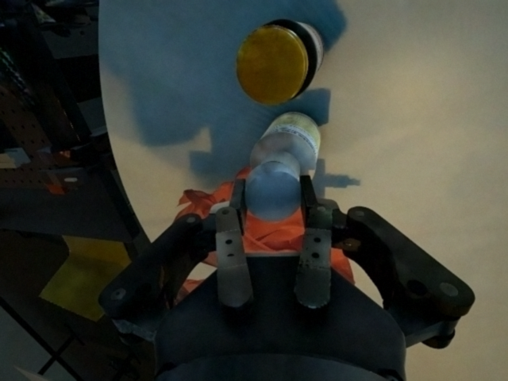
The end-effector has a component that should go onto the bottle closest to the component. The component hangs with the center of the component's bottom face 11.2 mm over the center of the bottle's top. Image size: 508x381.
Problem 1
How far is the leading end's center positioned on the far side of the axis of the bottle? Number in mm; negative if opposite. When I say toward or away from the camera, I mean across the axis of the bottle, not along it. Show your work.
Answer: Leading end at x=271, y=187, bottle at x=275, y=179
Gap along the axis ≈ 11.2 mm
Pushed straight on, it lands at x=275, y=179
Its miss has a component of 0.2 px away from the camera
Scale that way ≈ 1.12 px/mm
Offset = 0.2 / 1.12 = 0.2 mm
=> 0.2
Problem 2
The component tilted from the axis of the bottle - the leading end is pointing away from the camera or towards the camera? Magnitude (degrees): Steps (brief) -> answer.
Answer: Leading end at x=271, y=187
10 mm back along its center line: x=273, y=193
If it were straight, that would be at x=268, y=194
The difference has a component of 2.1 px towards the camera
At about 1.19 px/mm, that's 2.1 / 1.19 = 1.8 mm
Its tail end leans asin(1.8 / 10) = 10° that way, so its leading end points away from the camera
=> away, 10°
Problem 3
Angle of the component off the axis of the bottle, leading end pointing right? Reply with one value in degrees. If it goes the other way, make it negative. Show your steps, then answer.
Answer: Leading end at x=271, y=187
10 mm back along its center line: x=273, y=193
If it were straight, that would be at x=268, y=194
The difference has a component of 4.0 px right
At about 1.45 px/mm, that's 4.0 / 1.45 = 2.8 mm
Its tail end leans asin(2.8 / 10) = 16° that way, so its leading end points left
=> -16
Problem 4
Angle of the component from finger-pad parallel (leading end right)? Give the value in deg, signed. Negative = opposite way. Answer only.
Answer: -6
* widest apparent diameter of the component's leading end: 54 px
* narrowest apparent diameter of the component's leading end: 48 px
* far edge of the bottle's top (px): x=268, y=195
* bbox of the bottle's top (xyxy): [255, 161, 295, 197]
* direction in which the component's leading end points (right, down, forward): [-0.04, -0.47, 0.88]
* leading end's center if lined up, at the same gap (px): x=271, y=187
